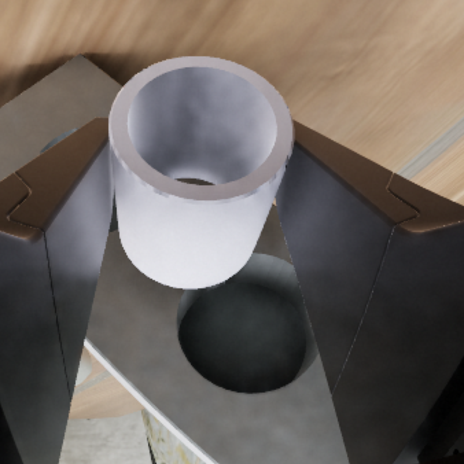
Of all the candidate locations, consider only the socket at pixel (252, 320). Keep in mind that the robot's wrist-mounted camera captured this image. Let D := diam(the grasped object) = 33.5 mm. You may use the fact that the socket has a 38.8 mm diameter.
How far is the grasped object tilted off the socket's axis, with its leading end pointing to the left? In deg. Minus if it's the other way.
3
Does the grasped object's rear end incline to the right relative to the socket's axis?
Yes
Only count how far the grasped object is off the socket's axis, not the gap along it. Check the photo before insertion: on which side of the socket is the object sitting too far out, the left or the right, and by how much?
The left, 20.0 mm
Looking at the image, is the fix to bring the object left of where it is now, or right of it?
The fix is to bring it right.
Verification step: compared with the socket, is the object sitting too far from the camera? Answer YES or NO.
YES
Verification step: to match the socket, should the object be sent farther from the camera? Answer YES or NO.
NO
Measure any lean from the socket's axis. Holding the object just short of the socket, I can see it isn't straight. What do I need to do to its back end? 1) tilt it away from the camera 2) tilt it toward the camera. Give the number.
2
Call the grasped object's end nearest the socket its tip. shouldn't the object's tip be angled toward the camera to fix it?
no
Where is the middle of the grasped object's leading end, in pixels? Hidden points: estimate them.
(188, 224)
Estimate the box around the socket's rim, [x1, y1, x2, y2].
[176, 252, 325, 393]
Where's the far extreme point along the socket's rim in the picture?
(262, 253)
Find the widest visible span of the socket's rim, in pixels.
149 px
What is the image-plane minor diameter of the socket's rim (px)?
140 px
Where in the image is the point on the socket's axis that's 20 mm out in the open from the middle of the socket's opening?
(262, 297)
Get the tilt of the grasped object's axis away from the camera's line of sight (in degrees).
27°
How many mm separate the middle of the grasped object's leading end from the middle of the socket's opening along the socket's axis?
18.9 mm
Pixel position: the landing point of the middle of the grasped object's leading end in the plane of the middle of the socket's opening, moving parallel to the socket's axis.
(187, 254)
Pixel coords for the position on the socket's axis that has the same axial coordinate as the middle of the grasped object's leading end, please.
(261, 298)
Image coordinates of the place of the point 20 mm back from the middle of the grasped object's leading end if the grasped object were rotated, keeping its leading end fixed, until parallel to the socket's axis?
(189, 182)
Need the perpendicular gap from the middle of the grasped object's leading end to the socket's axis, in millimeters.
25.4 mm
